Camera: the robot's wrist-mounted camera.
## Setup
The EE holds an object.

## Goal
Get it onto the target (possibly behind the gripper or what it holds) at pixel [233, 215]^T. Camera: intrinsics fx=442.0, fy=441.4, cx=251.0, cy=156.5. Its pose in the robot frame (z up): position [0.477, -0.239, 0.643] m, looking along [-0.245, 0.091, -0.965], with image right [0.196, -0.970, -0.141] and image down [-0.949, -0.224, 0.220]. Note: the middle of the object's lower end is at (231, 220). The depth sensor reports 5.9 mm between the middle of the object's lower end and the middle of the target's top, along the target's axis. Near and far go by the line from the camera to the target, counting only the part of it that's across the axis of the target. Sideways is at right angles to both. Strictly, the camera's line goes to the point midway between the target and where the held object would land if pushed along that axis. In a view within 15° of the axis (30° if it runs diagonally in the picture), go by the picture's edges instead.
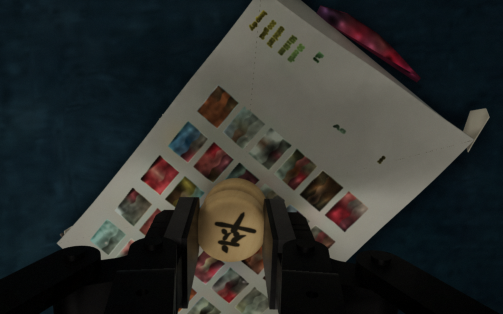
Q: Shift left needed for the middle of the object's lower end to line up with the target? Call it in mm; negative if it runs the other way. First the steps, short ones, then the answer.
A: Leading end at (231, 220), target at (233, 215)
Gap along the axis ≈ 5.9 mm
Pushed straight on, it lands at (234, 214)
Its miss has a component of 0.7 px right
Scale that way ≈ 2.58 px/mm
Offset = 0.7 / 2.58 = 0.3 mm
So: 0.3
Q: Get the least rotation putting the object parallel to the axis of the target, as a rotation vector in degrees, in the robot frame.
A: [-10, 3, 0]
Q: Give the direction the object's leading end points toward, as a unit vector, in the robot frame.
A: [0.05, 0.18, -0.98]
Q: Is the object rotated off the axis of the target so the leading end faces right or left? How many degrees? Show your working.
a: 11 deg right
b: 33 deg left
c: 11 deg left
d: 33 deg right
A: Leading end at (231, 220)
10 mm back along its center line: (230, 232)
If it were straight, that would be at (226, 230)
The difference has a component of 5.4 px right
At about 2.84 px/mm, that's 5.4 / 2.84 = 1.9 mm
Its tail end leans asin(1.9 / 10) = 11° that way, so its leading end points left
So: c
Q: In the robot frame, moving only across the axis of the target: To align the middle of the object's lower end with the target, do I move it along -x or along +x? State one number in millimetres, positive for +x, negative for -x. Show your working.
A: Move right ≈ -0.3 mm, along [-0.26, -0.97, 0.00]
Move farther from the camera ≈ 0.4 mm, along [-0.97, 0.26, 0.00]
x: -0.3 × -0.26 + 0.4 × -0.97 = -0.3 mm
So: -0.3
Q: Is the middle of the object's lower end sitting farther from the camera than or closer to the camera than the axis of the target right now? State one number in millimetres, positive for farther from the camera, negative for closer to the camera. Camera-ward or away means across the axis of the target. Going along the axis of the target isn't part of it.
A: -0.4
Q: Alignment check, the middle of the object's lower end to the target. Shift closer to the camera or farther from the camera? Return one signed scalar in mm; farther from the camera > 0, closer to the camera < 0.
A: 0.4
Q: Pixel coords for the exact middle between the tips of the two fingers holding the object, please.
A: (230, 231)
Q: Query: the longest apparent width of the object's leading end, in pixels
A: 68 px
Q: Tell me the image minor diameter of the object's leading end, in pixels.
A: 61 px
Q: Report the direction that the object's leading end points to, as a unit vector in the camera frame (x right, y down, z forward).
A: [-0.03, -0.31, 0.95]
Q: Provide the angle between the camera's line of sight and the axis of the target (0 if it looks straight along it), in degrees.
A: 23 deg
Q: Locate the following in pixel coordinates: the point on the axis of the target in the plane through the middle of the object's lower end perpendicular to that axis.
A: (230, 220)
